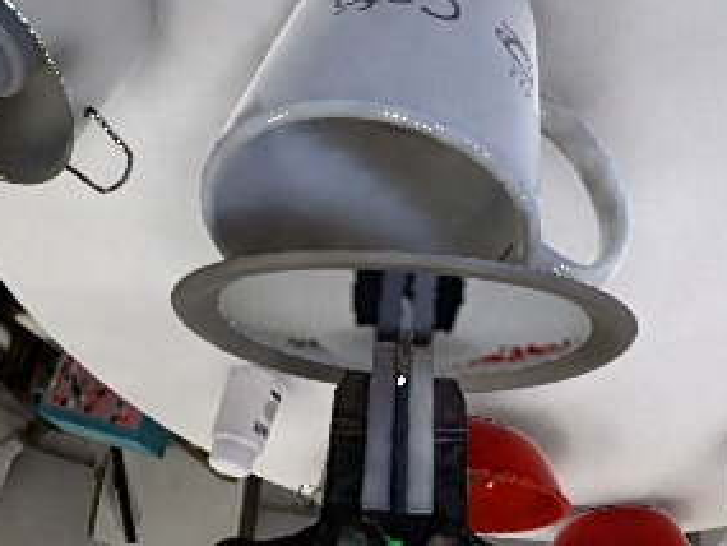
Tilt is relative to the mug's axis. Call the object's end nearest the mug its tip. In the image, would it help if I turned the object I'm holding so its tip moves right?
Yes
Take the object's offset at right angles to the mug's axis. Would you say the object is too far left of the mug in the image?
No
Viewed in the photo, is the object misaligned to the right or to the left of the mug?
Right
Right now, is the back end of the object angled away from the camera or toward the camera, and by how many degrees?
Away from the camera, 15 degrees
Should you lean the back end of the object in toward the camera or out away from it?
toward
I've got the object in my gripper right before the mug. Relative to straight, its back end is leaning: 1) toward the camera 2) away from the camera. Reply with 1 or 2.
2
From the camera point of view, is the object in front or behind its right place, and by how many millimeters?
Behind, 2 mm
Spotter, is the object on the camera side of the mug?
No
